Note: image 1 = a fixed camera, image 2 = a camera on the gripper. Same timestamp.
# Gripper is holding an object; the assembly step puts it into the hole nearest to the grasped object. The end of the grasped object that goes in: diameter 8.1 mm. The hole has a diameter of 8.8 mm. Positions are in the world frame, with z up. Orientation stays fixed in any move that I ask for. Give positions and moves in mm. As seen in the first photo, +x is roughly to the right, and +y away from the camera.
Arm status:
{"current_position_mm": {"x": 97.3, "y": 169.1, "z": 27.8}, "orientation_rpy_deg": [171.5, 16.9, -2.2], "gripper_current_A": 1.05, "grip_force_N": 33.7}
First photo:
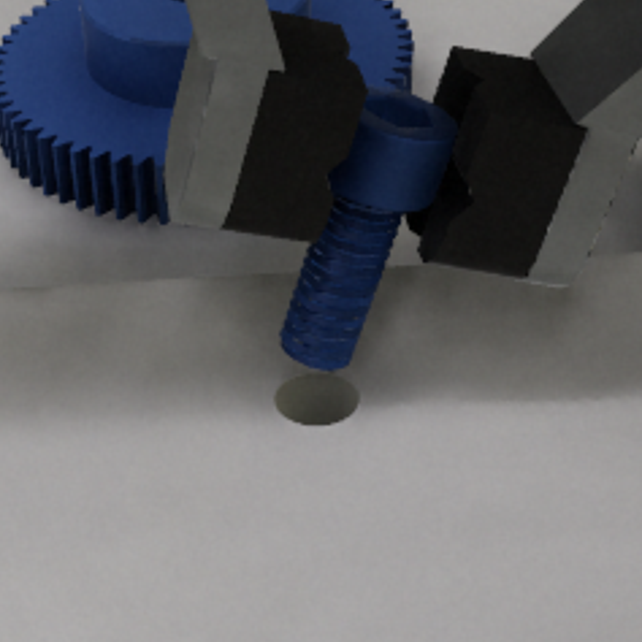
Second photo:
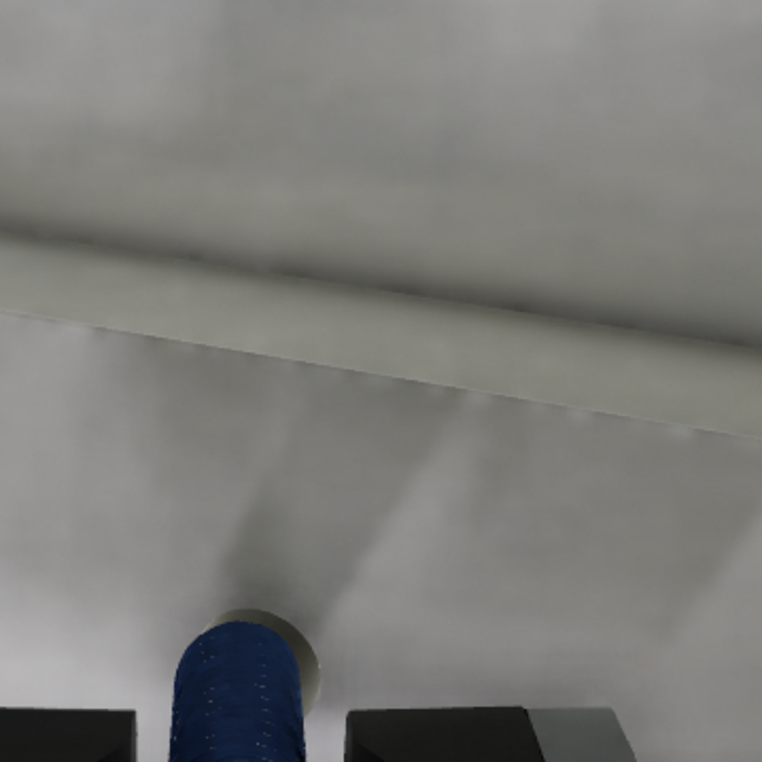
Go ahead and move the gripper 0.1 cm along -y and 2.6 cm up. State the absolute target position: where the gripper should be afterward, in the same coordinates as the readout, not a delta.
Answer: {"x": 97.3, "y": 168.1, "z": 53.8}

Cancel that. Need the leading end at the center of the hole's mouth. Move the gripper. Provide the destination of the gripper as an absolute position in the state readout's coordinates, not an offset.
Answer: {"x": 97.2, "y": 166.5, "z": 23.2}
